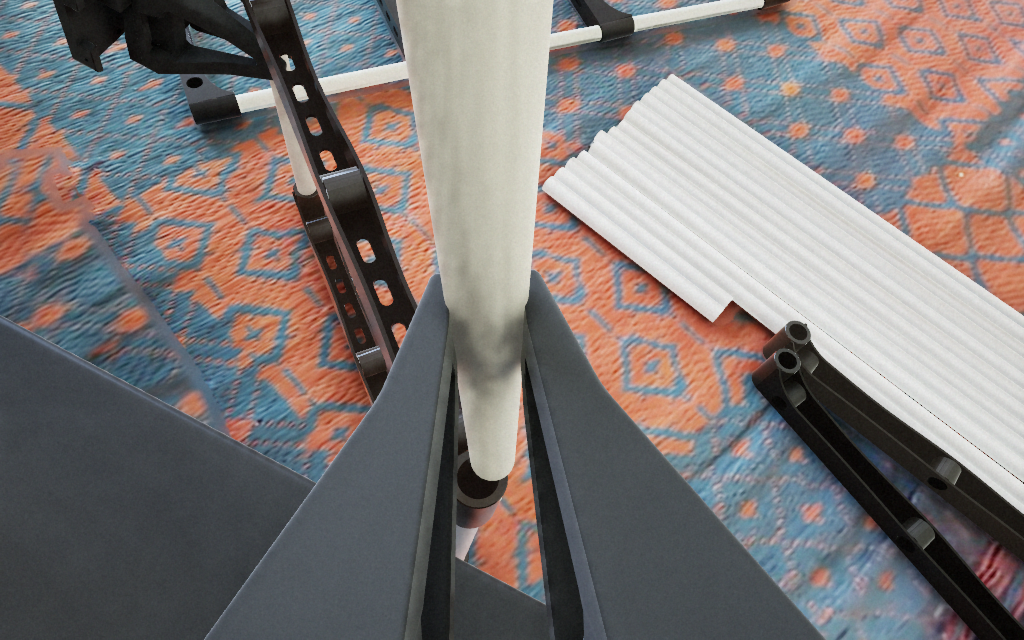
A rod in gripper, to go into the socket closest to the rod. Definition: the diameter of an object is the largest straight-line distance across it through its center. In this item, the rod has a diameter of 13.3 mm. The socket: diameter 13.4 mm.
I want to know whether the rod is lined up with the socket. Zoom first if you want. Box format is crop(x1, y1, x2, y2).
crop(410, 410, 540, 540)
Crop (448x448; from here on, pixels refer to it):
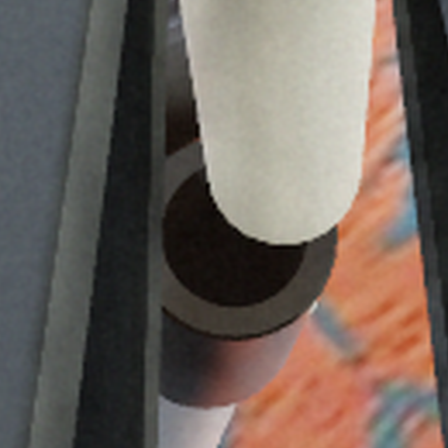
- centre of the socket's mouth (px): (234, 233)
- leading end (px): (284, 167)
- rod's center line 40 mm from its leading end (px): (279, 24)
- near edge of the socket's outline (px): (211, 304)
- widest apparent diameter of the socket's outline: 147 px
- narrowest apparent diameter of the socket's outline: 143 px
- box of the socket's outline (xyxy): [161, 162, 307, 306]
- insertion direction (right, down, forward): [-0.12, 0.47, 0.87]
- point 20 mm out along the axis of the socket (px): (252, 172)
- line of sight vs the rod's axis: 14°
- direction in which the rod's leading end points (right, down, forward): [-0.02, 0.45, 0.89]
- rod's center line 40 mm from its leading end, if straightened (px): (338, 8)
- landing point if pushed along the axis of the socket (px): (268, 214)
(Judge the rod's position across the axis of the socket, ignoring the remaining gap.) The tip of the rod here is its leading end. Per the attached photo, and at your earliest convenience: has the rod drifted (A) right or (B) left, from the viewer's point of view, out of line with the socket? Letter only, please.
A
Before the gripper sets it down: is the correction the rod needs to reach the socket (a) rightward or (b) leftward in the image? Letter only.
b
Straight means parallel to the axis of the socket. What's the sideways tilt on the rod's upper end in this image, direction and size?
Left, 5°
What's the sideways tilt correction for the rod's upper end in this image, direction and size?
Right, 5°
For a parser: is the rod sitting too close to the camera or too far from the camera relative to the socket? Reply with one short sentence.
It is too far from the camera.
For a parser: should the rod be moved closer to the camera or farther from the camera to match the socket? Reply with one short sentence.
It should be moved closer to the camera.
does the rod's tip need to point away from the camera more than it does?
no
